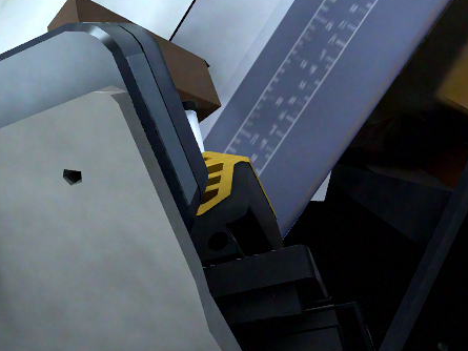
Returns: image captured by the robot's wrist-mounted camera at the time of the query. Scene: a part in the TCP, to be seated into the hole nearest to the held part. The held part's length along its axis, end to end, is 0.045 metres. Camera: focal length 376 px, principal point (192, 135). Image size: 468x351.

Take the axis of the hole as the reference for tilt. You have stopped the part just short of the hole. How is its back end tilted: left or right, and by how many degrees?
Left, 6°

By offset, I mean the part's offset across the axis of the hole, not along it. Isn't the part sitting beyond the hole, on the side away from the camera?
Yes

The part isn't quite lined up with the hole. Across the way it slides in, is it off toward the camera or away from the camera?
away

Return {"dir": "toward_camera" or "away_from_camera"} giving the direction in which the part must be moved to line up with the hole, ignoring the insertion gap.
{"dir": "toward_camera"}
